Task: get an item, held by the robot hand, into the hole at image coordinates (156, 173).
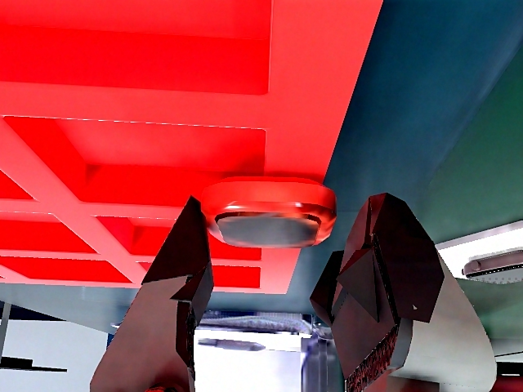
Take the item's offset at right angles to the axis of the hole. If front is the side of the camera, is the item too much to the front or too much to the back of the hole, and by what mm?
Too much to the back, 9.9 mm.
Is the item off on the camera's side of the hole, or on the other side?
the other side
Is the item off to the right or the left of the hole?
It's off to the right.
